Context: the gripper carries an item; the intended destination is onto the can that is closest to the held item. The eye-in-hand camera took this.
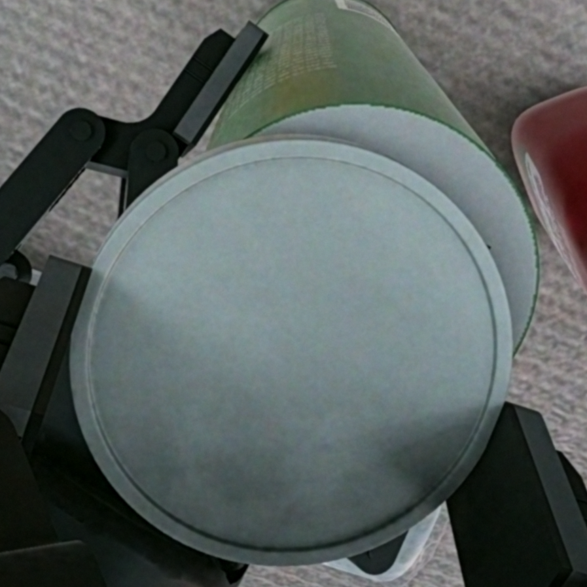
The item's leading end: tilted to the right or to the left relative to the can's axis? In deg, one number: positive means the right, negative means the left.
-7
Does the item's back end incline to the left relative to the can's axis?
no
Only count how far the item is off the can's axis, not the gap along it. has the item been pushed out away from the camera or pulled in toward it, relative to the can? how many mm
pushed out away from the camera, 2.5 mm
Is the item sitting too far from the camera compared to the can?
Yes
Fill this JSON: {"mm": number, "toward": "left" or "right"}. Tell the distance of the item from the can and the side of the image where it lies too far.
{"mm": 11.6, "toward": "left"}
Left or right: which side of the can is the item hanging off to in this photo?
left
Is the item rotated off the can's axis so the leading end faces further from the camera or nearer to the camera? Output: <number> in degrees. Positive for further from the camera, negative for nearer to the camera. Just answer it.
8
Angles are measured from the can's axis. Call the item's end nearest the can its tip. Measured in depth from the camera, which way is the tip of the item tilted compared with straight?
Away from the camera
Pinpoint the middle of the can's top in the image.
x=353, y=283
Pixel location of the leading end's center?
x=290, y=345
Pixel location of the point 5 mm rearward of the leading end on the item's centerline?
x=293, y=355
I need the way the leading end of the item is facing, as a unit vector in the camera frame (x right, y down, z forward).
[-0.10, -0.17, 0.98]
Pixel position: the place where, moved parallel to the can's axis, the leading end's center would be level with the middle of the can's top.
x=290, y=301
